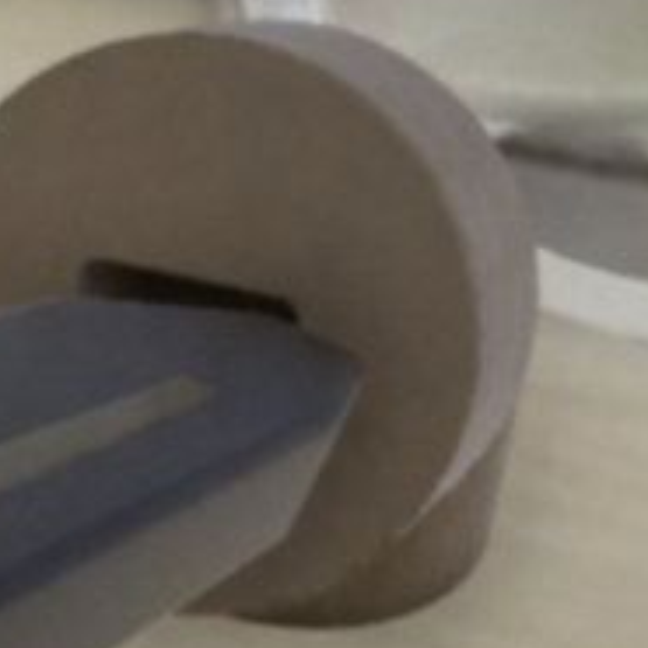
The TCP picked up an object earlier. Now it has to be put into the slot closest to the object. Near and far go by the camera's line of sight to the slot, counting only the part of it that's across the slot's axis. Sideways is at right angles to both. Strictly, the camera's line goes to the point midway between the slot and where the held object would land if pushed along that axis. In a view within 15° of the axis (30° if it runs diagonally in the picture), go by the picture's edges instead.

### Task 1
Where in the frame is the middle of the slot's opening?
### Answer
[180, 329]
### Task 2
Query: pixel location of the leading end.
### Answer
[308, 354]
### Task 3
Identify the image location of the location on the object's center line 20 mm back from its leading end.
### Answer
[202, 401]
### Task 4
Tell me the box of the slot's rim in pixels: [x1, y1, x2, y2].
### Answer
[63, 253, 301, 406]
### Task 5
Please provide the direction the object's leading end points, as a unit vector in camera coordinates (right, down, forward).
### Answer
[0.49, -0.16, 0.86]
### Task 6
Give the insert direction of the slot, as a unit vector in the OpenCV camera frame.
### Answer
[0.41, -0.15, 0.90]
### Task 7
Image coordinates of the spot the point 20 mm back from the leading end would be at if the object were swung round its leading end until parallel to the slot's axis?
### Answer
[233, 399]
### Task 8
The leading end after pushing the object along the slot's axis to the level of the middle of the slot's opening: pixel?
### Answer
[315, 350]
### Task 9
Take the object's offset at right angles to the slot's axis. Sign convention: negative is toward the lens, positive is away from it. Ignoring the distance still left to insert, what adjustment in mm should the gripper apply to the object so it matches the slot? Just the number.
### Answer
7.5
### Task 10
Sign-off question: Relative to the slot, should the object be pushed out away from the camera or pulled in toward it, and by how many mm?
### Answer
Out away from the camera, 7.5 mm
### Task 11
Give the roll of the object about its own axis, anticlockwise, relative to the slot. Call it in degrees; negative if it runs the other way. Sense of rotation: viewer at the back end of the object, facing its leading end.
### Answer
-10.3
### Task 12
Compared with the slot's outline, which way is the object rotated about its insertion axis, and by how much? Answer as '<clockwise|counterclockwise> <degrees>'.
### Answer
clockwise 10.3
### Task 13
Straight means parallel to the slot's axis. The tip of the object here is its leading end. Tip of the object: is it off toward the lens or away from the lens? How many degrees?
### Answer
Toward the lens, 5.1°
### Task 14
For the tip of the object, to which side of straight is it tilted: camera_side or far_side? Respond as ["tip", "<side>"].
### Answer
["tip", "camera_side"]
